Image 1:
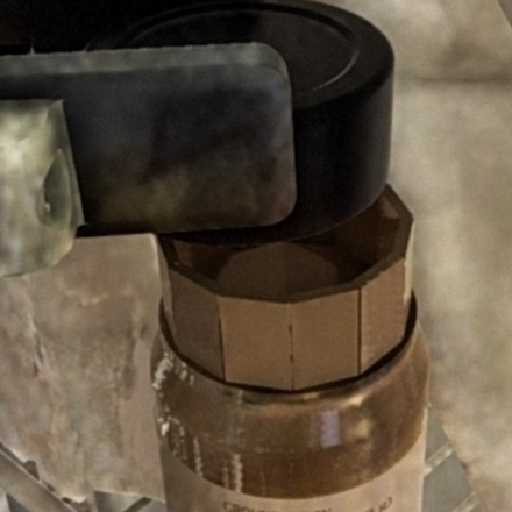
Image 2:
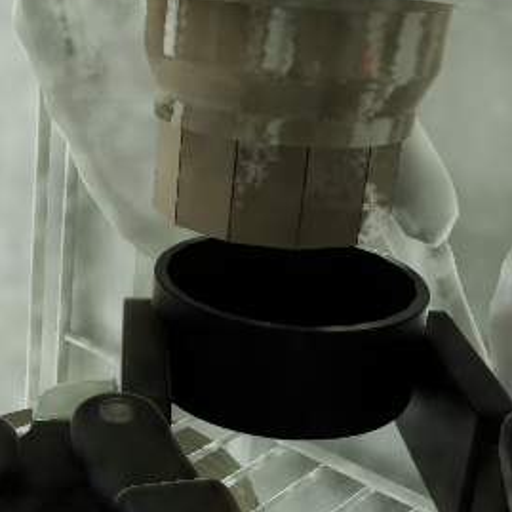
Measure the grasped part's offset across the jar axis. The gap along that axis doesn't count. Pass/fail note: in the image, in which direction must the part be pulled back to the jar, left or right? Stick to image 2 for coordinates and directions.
Left
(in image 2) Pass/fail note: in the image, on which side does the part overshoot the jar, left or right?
Right
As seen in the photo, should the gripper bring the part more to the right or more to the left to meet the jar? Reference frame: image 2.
It should bring it more to the left.
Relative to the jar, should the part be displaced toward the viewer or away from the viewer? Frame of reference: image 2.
Away from the viewer
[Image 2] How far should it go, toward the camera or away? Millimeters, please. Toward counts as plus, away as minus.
-5.3 mm
